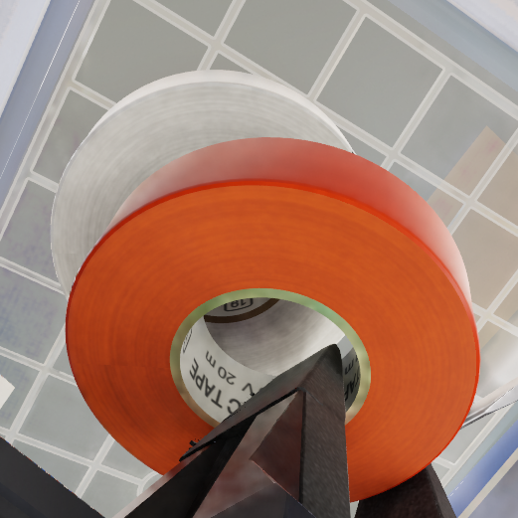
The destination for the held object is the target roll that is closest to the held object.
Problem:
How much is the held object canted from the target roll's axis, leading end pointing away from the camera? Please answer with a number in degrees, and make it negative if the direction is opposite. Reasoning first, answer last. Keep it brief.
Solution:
Leading end at (282, 314)
10 mm back along its center line: (275, 344)
If it were straight, that would be at (286, 338)
The difference has a component of 5.8 px further from the camera
At about 4.62 px/mm, that's 5.8 / 4.62 = 1.3 mm
Its back end leans asin(1.3 / 10) = 7° that way, so its leading end points nearer to the camera
Final answer: -7
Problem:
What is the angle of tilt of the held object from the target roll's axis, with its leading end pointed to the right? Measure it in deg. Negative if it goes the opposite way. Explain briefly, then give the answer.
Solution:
Leading end at (282, 314)
10 mm back along its center line: (275, 344)
If it were straight, that would be at (286, 338)
The difference has a component of 10.5 px to the left
At about 5.3 px/mm, that's 10.5 / 5.3 = 2.0 mm
Its back end leans asin(2.0 / 10) = 12° that way, so its leading end points to the right
Final answer: 12
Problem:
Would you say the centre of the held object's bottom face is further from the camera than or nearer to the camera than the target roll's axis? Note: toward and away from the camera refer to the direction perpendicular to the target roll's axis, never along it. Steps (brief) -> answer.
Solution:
Leading end at (282, 314), target roll at (221, 252)
Gap along the axis ≈ 21.9 mm
Pushed straight on, it lands at (275, 271)
Its miss has a component of 22.3 px further from the camera
Scale that way ≈ 4.09 px/mm
Offset = 22.3 / 4.09 = 5.5 mm
Final answer: further
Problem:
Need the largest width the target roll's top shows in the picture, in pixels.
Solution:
335
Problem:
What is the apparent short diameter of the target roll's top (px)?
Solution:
307
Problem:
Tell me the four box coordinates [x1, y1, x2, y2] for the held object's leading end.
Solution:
[99, 136, 469, 446]
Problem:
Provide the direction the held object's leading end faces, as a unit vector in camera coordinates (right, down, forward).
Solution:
[0.07, -0.56, 0.82]
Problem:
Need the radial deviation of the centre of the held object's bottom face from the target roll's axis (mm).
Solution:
12.8
